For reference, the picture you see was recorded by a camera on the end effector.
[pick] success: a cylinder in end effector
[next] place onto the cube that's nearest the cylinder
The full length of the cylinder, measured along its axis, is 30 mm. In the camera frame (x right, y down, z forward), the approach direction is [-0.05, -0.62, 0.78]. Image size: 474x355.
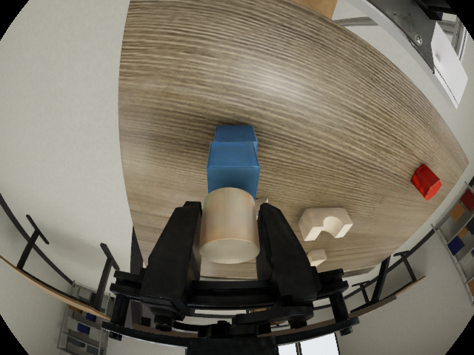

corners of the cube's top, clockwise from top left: (206, 166), (261, 167), (255, 204), (208, 204)
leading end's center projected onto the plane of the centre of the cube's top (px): (228, 193)
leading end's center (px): (228, 204)
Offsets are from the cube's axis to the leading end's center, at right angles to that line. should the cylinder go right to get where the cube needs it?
yes
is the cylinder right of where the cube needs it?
no
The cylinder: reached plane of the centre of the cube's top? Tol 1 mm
no
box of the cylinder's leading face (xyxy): [203, 186, 254, 218]
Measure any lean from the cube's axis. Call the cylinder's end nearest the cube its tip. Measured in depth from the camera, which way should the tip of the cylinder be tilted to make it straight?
Away from the camera
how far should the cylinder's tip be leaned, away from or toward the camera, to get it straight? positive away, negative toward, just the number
+4.9°
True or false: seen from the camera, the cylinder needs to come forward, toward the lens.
True
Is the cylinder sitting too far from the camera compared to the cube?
Yes
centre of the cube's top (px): (232, 187)
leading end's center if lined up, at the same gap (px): (233, 197)
